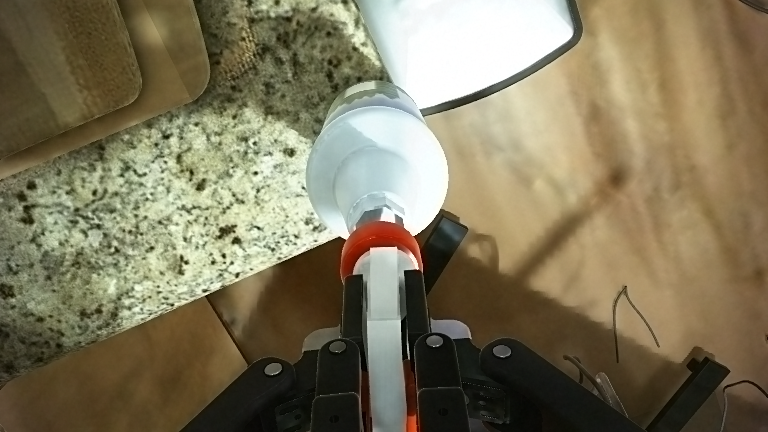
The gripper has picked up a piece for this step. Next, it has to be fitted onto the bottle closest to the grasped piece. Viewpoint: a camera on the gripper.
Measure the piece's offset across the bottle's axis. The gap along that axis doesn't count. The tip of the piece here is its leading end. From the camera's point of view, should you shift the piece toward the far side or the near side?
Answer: The near side
